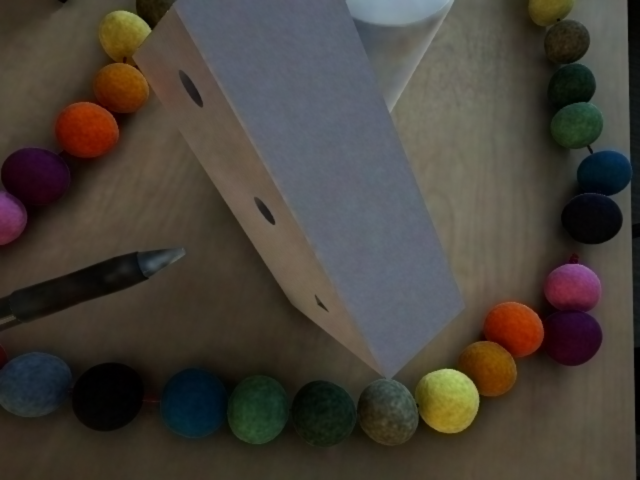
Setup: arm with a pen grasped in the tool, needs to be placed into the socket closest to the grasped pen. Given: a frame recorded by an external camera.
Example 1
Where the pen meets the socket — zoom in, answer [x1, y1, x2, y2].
[60, 110, 370, 420]
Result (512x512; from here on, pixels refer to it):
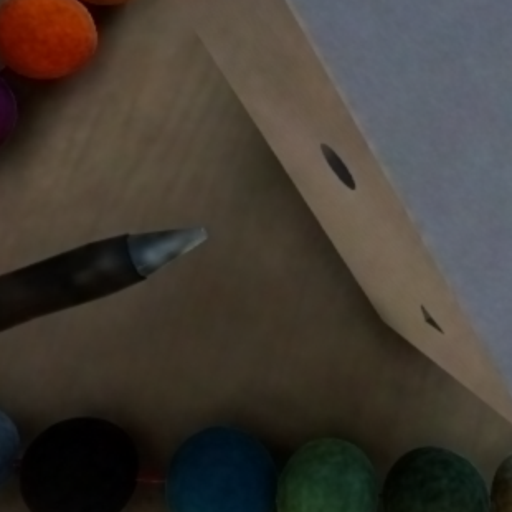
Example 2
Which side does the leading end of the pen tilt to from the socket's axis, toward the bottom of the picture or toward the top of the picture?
down
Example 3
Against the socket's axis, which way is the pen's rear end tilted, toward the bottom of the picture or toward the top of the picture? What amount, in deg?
up, 15°
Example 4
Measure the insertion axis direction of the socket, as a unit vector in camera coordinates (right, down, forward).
[0.76, -0.58, 0.29]
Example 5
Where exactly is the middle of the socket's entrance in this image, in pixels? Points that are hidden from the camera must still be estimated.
[337, 166]
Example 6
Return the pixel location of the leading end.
[205, 232]
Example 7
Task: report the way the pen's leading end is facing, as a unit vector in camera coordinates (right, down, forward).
[0.94, -0.34, 0.09]
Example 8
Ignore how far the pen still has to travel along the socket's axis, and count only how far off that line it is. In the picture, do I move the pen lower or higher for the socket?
Move it lower in the picture.
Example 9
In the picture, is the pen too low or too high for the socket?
It's too high in the picture.
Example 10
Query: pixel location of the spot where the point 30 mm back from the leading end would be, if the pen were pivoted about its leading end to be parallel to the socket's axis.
[58, 334]
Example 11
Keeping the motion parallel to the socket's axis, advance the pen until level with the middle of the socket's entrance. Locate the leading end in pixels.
[324, 149]
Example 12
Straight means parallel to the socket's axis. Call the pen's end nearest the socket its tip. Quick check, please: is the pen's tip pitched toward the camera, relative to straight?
Yes
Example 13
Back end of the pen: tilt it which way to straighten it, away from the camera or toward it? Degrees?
Toward the camera, 14°
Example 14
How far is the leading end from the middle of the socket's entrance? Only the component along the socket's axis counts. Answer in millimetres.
27.6 mm
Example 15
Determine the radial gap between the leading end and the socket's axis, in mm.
4.4 mm
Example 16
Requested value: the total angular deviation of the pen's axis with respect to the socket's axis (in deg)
21°
